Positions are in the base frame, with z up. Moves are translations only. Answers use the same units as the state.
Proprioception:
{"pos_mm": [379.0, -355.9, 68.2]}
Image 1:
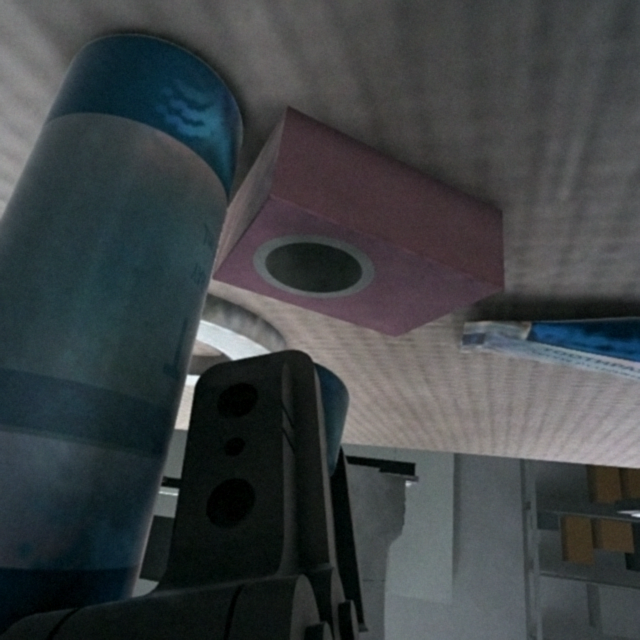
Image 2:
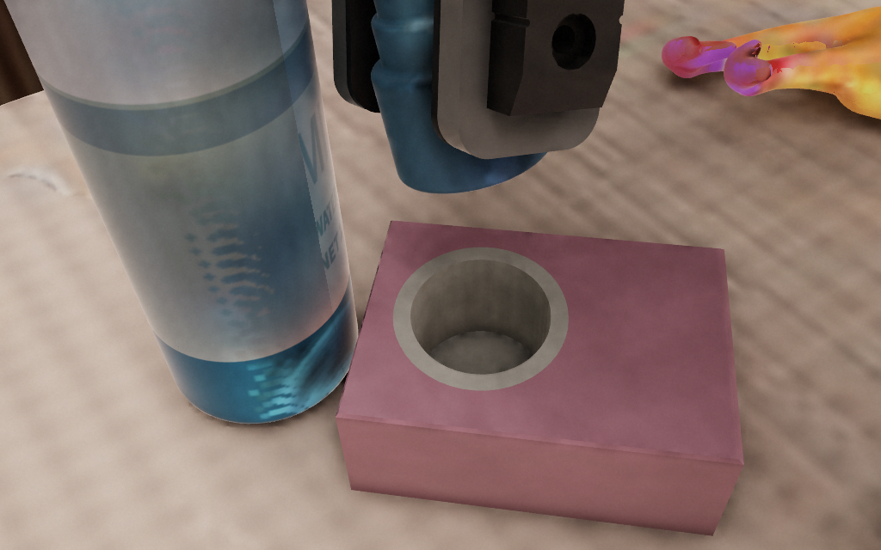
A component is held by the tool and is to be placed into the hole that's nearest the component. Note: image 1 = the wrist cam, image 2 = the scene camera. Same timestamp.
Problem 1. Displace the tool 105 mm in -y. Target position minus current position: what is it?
[0.0, -105.0, 0.0]
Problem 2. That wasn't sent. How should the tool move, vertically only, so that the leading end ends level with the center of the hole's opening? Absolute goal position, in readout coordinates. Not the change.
[379.0, -355.9, 36.4]
